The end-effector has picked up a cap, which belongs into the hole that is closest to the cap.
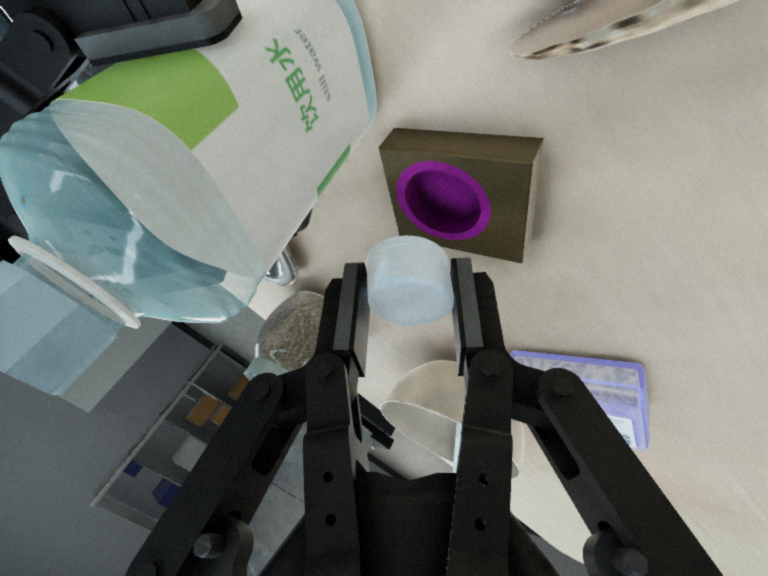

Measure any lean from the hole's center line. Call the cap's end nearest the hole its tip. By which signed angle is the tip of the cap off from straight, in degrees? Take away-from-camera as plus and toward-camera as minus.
+9.5°
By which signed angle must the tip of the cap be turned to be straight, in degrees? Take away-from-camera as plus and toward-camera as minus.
-9.5°
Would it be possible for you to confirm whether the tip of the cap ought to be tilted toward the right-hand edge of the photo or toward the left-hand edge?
It ought to be tilted toward the right-hand edge.
